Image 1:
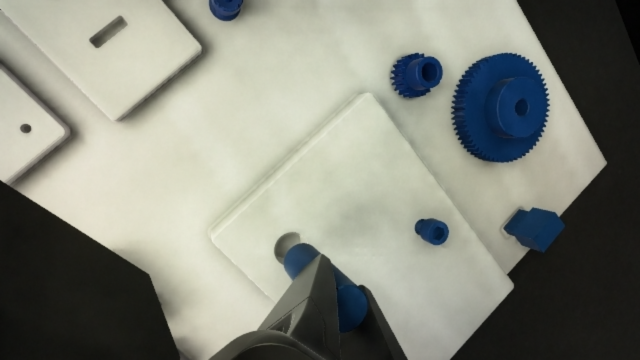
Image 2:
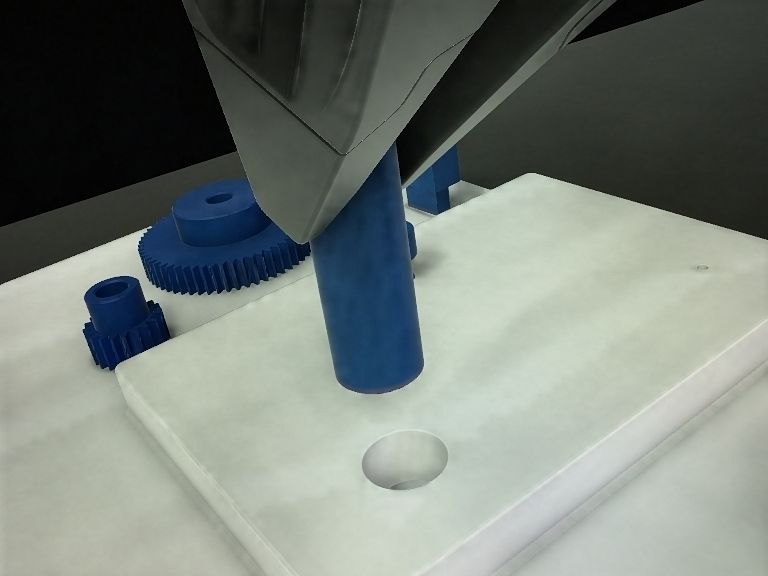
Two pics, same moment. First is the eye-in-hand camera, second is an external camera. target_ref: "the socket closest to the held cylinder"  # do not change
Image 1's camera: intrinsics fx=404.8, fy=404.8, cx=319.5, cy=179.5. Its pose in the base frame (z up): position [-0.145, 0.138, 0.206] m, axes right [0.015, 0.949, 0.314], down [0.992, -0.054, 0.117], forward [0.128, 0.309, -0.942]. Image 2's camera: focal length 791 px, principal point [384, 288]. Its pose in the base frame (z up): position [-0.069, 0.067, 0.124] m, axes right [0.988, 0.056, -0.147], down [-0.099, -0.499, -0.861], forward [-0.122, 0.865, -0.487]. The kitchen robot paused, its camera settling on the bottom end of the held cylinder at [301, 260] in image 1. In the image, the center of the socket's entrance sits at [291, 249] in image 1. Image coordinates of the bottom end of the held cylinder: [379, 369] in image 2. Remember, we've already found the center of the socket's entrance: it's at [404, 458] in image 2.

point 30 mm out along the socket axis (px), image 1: [309, 269]
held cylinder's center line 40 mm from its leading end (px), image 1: [335, 298]
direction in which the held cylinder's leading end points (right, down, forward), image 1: [-0.33, -0.13, 0.93]
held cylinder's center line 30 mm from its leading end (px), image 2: [355, 216]
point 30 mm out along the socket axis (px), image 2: [382, 329]
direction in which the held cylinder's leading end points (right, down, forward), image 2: [0.13, 0.87, 0.47]
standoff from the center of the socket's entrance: 22.5 mm
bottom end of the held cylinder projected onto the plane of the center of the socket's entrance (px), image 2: [397, 463]
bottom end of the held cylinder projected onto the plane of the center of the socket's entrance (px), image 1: [288, 246]

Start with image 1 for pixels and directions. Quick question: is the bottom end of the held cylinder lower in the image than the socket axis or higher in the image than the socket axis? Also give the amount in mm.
higher, 1.4 mm

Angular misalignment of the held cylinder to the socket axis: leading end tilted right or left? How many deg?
left, 1°

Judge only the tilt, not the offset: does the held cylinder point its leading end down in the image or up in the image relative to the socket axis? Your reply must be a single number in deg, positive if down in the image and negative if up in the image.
-1
